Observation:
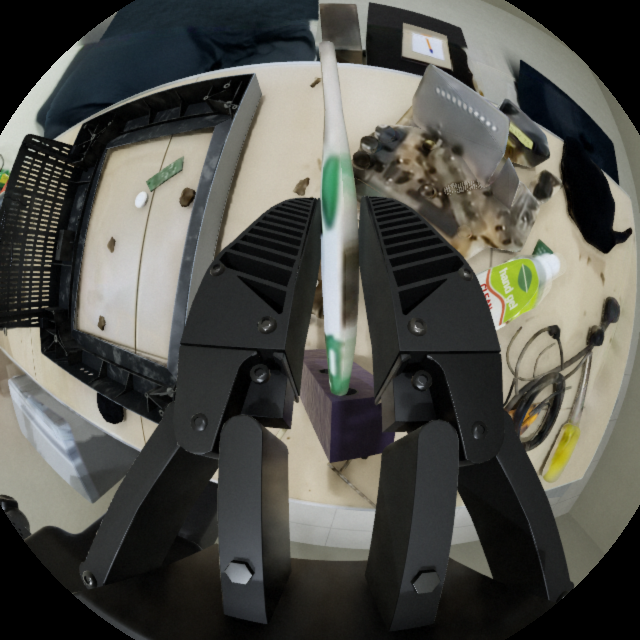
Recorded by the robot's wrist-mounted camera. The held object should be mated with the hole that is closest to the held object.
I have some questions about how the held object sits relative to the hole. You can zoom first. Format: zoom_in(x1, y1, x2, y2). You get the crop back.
zoom_in(290, 310, 390, 410)
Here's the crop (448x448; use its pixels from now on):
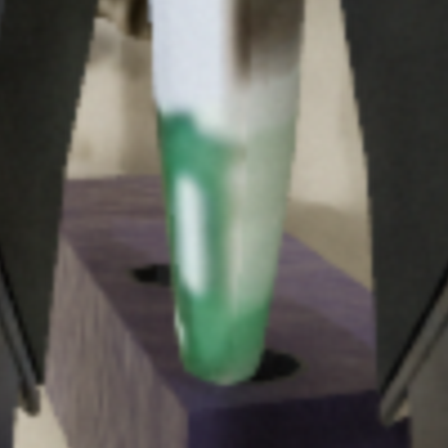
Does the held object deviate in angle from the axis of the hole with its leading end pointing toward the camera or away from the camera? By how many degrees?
23° away
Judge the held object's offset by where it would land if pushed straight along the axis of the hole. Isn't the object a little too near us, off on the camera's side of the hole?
Yes
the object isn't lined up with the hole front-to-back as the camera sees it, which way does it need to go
back, away from the camera
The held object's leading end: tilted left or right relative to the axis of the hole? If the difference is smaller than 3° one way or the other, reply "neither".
neither
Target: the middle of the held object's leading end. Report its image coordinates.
(220, 363)
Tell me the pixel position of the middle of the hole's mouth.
(248, 364)
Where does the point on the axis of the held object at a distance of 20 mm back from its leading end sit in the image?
(223, 227)
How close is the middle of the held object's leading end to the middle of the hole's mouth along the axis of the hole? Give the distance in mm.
2.5 mm
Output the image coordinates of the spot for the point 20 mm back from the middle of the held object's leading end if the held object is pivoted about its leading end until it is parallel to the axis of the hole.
(226, 195)
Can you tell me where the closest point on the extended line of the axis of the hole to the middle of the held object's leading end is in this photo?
(249, 345)
